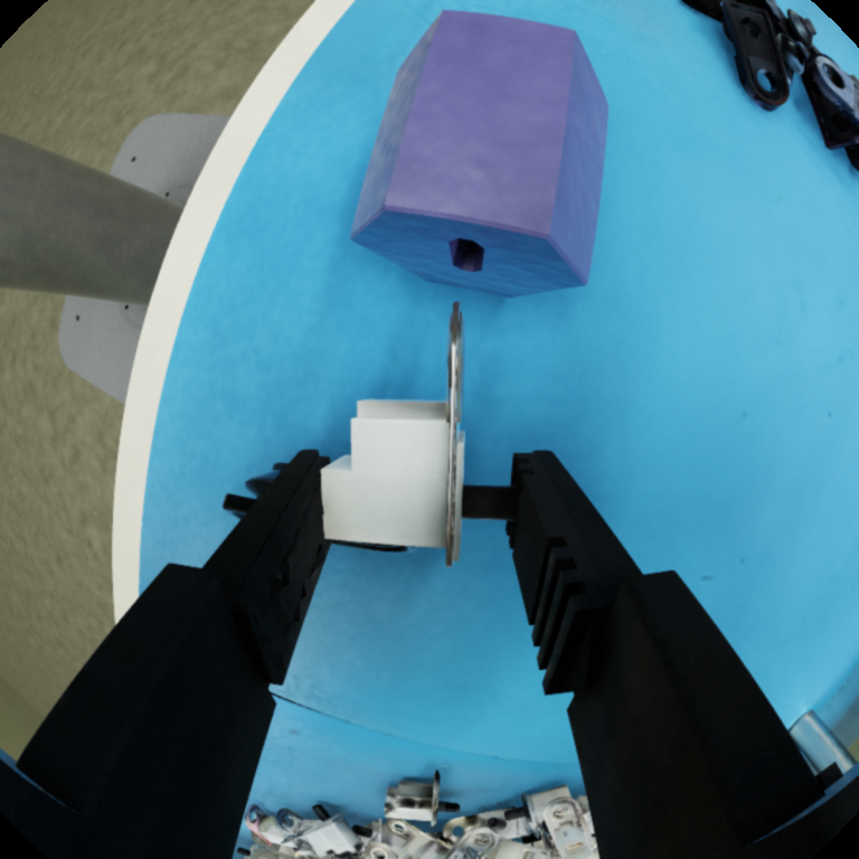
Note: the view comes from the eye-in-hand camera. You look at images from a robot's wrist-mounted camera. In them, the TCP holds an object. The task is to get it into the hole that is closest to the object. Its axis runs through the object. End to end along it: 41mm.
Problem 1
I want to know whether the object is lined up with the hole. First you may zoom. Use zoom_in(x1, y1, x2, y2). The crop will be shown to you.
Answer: zoom_in(250, 210, 660, 620)
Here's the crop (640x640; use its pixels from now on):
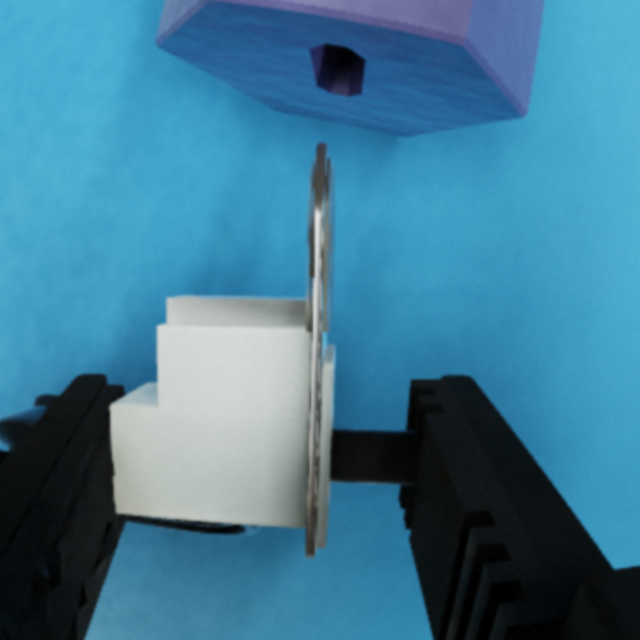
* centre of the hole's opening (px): (338, 73)
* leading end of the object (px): (323, 145)
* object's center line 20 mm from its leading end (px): (320, 338)
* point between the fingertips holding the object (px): (273, 440)
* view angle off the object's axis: 79°
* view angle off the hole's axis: 75°

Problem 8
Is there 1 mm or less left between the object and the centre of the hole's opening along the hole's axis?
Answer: no
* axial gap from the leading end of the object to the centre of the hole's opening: 0.0078 m
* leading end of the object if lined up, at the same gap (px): (323, 144)
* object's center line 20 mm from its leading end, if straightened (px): (284, 332)
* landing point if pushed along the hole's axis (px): (337, 74)

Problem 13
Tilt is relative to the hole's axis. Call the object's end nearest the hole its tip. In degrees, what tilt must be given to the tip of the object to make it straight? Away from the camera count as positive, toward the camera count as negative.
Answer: -4°

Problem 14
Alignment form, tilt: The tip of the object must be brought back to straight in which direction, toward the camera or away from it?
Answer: The tip must be brought back 4° toward the camera.

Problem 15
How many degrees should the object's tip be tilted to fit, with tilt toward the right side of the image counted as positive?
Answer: 11°

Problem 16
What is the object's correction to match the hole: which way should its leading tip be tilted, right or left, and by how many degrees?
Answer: Right, 11 degrees
